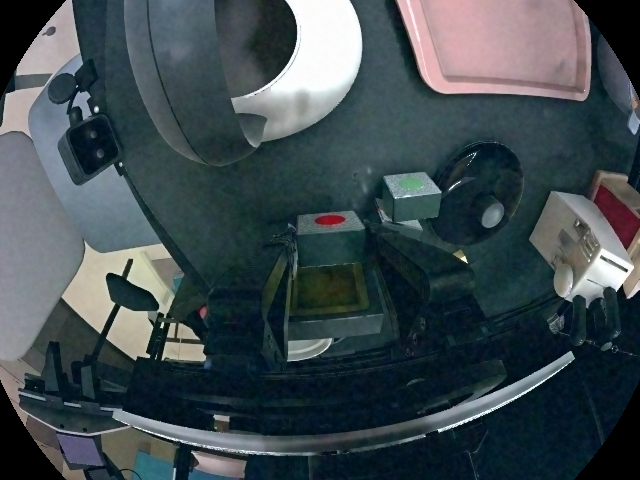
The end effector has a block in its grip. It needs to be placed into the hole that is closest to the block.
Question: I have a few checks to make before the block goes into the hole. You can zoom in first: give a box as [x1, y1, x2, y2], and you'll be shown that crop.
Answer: [270, 190, 420, 340]
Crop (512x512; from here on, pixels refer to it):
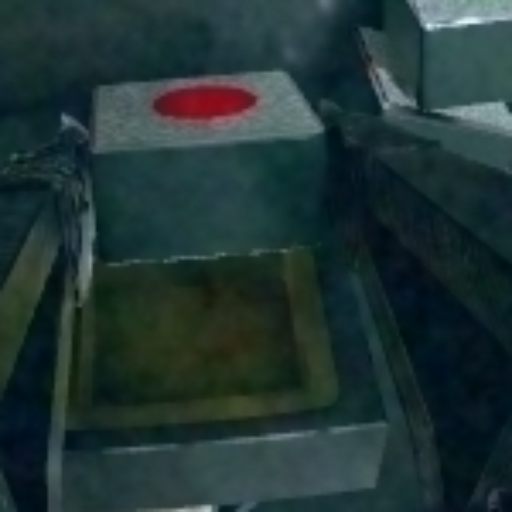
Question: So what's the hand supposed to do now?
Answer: Tilt the block's back end 2.7° left and 19.2° to the near side, pivoting on its leading end. Twist it 2.9° clockwise, as seen from its back end. Move the block 5 mm left and 11 mm to the near side. Then guide it straight in.
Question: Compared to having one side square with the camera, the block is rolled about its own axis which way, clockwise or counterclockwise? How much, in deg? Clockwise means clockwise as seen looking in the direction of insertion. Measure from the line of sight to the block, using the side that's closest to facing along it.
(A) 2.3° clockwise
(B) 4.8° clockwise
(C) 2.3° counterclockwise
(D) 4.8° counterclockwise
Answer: D
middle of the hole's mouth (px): x=190, y=314
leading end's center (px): x=205, y=217
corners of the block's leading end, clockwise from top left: x=102, y=189, x=288, y=175, x=331, y=251, x=99, y=270
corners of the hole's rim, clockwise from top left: x=85, y=249, x=285, y=231, x=315, y=388, x=77, y=409
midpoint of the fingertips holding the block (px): x=198, y=134
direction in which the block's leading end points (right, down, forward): [0.06, 0.94, 0.34]
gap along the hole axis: 13 mm
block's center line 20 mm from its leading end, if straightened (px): x=197, y=129
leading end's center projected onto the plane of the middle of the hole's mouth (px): x=209, y=268
